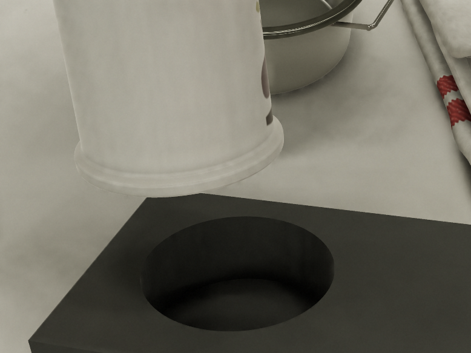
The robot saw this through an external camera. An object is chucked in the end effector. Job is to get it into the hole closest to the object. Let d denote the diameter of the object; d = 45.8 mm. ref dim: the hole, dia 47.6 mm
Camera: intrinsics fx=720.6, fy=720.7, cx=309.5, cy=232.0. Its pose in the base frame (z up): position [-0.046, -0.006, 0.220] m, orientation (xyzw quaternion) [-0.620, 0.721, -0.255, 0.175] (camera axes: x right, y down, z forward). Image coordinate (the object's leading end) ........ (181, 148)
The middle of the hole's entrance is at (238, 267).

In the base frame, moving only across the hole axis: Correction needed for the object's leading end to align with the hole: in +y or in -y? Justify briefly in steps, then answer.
Move right ≈ 10.6 mm, along [-0.02, -1.00, 0.01]
Move away from the camera ≈ -2.5 mm, along [0.93, -0.02, -0.36]
y: 10.6 × -1.0 + -2.5 × -0.02 = -10.5 mm
Final answer: -y
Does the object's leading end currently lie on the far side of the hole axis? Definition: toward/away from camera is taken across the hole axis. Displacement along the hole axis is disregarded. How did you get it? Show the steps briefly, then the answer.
Leading end at (181, 148), hole at (238, 267)
Gap along the axis ≈ 32.2 mm
Pushed straight in, it lands at (194, 265)
Its miss has a component of 6.0 px away from the camera
Scale that way ≈ 2.35 px/mm
Offset = 6.0 / 2.35 = 2.6 mm
Final answer: Yes
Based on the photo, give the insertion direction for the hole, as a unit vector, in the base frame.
[-0.36, 0.00, -0.93]
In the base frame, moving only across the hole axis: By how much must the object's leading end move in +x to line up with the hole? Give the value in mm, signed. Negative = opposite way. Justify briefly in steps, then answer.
Move right ≈ 10.6 mm, along [-0.02, -1.00, 0.01]
Move away from the camera ≈ -2.5 mm, along [0.93, -0.02, -0.36]
x: 10.6 × -0.02 + -2.5 × 0.93 = -2.5 mm
Final answer: -2.5
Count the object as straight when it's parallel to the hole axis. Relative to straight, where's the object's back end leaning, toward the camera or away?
It's leaning away from the camera.
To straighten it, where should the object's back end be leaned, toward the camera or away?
It should be leaned toward the camera.
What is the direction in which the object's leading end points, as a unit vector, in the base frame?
[-0.39, -0.04, -0.92]
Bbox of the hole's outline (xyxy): [140, 216, 334, 331]
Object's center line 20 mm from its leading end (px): (167, 61)
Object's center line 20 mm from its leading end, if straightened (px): (172, 62)
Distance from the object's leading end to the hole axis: 10.9 mm
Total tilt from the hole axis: 3°
